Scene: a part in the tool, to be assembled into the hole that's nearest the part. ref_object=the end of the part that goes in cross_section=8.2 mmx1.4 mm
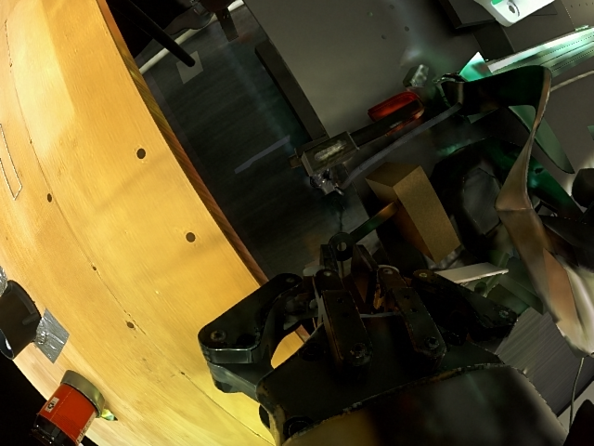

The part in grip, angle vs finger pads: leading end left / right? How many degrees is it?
Right, 51 degrees
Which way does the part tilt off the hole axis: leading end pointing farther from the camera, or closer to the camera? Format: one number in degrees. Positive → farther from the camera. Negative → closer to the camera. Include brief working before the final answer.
If it were straight, the part would be seen about 78° from end-on
It's seen about 78° from end-on
Its back end leans 78 - 78 = 0°
Answer: 0
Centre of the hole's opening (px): (399, 202)
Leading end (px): (396, 205)
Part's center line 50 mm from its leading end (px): (336, 251)
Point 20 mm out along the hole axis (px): (375, 220)
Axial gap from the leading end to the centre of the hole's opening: 1.9 mm
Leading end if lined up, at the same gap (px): (397, 204)
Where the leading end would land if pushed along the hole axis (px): (399, 203)
